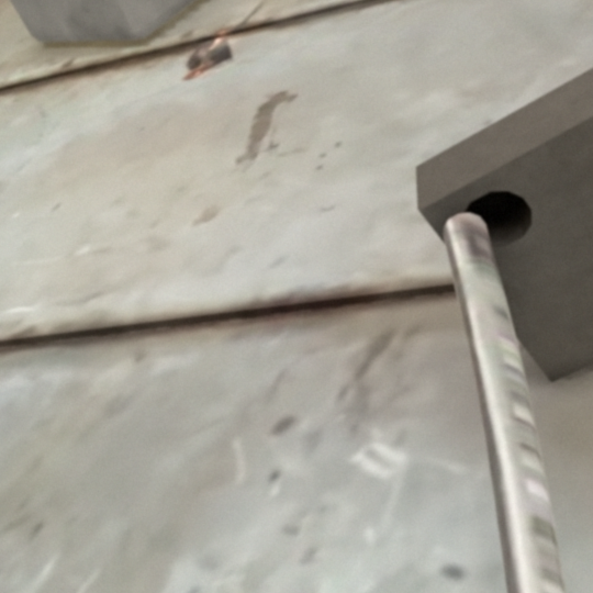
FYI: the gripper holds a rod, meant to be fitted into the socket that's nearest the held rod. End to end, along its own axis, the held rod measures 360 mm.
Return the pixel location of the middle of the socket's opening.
(497, 219)

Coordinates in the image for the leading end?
(464, 229)

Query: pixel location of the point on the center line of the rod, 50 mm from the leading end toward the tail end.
(488, 399)

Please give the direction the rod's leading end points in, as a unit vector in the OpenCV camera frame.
[-0.07, -0.70, 0.71]

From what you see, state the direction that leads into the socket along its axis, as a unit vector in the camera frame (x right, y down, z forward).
[-0.03, -0.66, 0.75]

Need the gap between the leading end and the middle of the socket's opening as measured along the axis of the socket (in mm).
5.3 mm

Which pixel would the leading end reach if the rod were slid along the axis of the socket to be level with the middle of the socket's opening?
(463, 215)

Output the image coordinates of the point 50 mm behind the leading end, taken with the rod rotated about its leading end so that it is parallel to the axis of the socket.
(478, 388)

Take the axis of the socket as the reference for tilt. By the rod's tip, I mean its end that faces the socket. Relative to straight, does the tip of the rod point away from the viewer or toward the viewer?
toward

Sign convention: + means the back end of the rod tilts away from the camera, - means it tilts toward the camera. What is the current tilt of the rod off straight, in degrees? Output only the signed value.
+4

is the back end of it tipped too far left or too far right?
right

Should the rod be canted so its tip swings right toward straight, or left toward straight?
Right

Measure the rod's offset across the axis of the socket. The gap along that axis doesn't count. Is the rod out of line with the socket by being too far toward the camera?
Yes

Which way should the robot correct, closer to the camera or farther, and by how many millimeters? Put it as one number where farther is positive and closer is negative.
+2.1 mm

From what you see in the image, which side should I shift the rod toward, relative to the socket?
The right
